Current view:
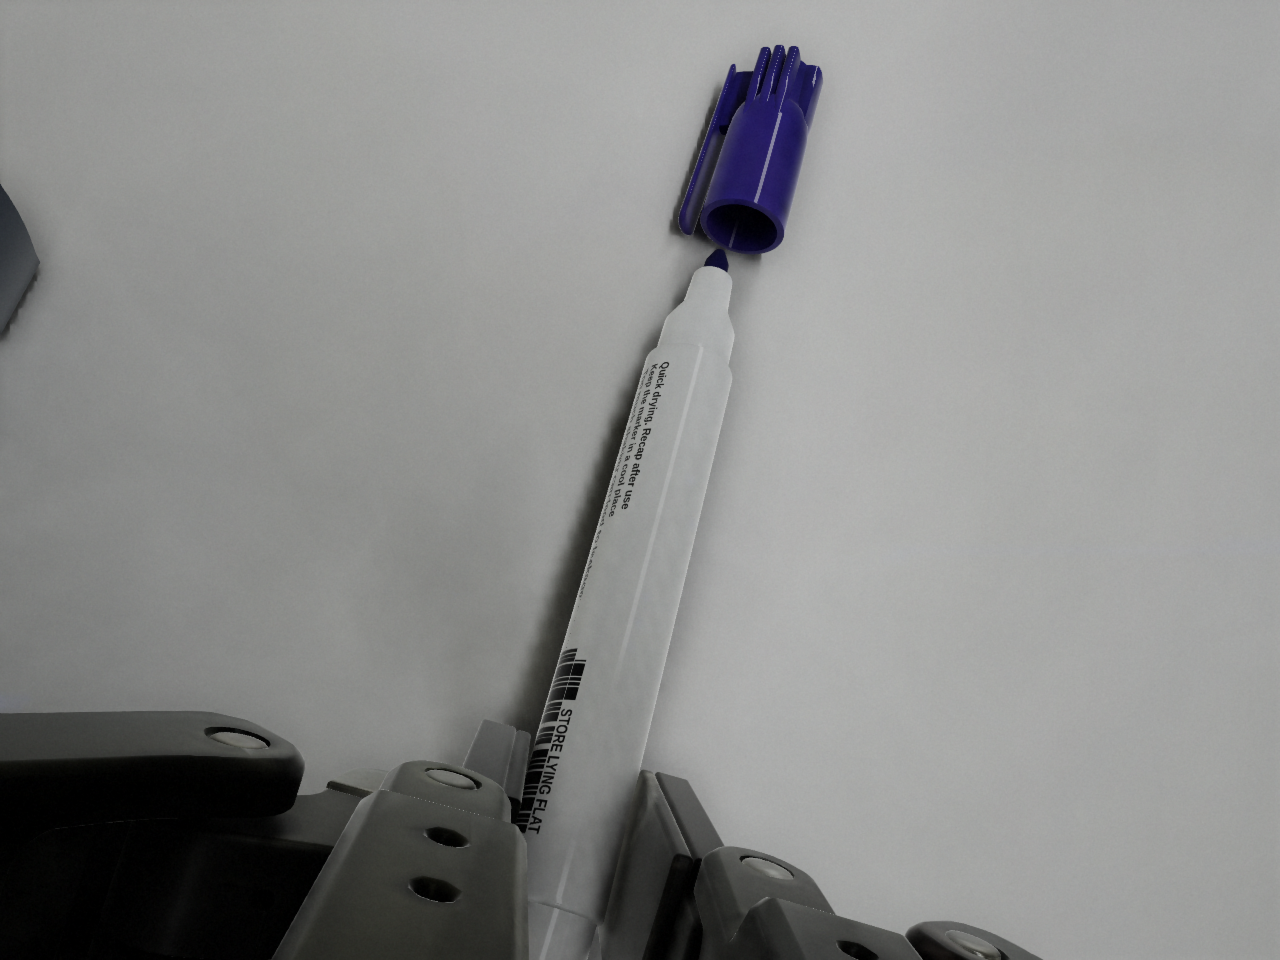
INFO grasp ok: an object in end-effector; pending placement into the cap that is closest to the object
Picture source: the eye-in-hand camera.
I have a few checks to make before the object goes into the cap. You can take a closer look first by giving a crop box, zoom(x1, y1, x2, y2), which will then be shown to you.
zoom(630, 170, 830, 370)
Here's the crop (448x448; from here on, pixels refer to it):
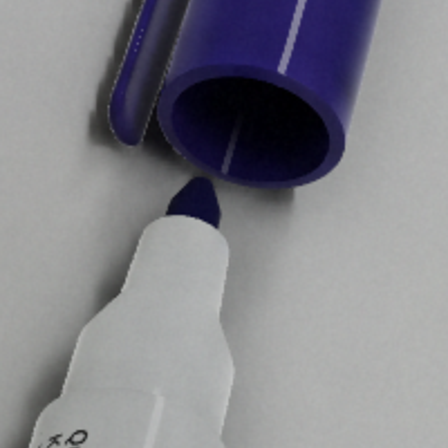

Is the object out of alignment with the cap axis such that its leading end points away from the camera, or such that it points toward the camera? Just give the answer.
away

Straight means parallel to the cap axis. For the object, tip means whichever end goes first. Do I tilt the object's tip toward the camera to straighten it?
Yes.

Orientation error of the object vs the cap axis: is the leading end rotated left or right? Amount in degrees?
1° left

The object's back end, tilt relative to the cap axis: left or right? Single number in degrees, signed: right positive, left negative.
1

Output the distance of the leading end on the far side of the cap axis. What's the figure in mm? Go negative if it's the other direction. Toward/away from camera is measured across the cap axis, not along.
2.5

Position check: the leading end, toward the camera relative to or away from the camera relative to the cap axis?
away

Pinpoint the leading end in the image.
(202, 180)

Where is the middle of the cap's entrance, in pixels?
(250, 130)

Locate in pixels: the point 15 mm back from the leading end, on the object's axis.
(166, 318)

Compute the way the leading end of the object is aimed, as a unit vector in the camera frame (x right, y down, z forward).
[0.23, -0.83, 0.50]

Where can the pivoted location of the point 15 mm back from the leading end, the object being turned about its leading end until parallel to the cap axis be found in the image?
(157, 333)

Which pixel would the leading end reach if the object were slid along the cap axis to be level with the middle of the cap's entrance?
(214, 140)

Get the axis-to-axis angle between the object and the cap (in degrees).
9
